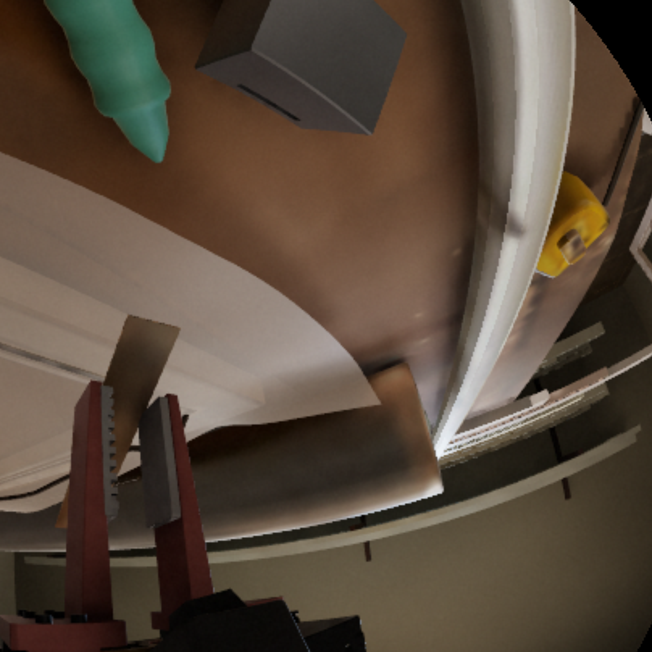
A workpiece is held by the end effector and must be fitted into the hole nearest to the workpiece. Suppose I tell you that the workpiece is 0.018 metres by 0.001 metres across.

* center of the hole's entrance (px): (269, 102)
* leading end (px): (154, 321)
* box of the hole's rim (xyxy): [235, 84, 301, 120]
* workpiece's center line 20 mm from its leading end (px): (133, 375)
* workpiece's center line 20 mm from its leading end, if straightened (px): (134, 374)
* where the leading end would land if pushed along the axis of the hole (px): (242, 101)

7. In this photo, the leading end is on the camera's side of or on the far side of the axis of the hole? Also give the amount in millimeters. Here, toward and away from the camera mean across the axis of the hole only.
9.4 mm to the far side

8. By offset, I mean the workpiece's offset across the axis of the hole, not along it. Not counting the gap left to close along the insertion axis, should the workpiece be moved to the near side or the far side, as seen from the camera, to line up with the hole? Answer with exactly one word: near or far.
near

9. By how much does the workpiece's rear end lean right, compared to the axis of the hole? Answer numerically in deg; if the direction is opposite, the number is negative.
-0.3
